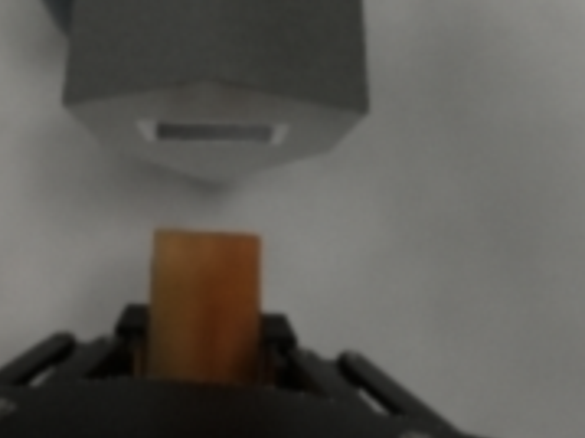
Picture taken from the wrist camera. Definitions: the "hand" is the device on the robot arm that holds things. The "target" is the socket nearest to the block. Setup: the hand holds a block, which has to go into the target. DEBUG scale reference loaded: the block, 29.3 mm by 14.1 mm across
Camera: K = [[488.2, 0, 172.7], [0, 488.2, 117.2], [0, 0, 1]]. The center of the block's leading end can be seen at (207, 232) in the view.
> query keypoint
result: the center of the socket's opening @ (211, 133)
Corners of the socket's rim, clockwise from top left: (146, 122), (277, 125), (270, 143), (155, 139)
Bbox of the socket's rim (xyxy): [146, 122, 277, 143]
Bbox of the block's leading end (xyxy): [153, 228, 261, 236]
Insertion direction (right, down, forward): [0.05, -0.96, 0.28]
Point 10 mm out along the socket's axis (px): (210, 167)
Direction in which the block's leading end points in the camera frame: [0.05, -0.96, 0.27]
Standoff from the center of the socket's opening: 27.6 mm
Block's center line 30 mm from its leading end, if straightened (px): (203, 347)

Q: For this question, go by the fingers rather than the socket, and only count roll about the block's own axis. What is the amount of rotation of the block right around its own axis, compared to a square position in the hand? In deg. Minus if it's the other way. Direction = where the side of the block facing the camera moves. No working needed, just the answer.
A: -1

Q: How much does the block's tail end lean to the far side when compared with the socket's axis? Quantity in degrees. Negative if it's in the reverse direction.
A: 0

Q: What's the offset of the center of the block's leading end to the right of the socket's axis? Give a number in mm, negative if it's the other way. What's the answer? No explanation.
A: -0.3

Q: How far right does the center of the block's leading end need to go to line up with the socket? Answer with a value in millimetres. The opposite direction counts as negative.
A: 0.3

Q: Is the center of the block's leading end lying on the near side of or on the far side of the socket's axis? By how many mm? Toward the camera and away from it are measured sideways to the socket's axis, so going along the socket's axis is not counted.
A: Hard to tell from this view: somewhere between 3.0 mm to the far side and 19.0 mm to the far side. I'd look again from closer, or from another side.
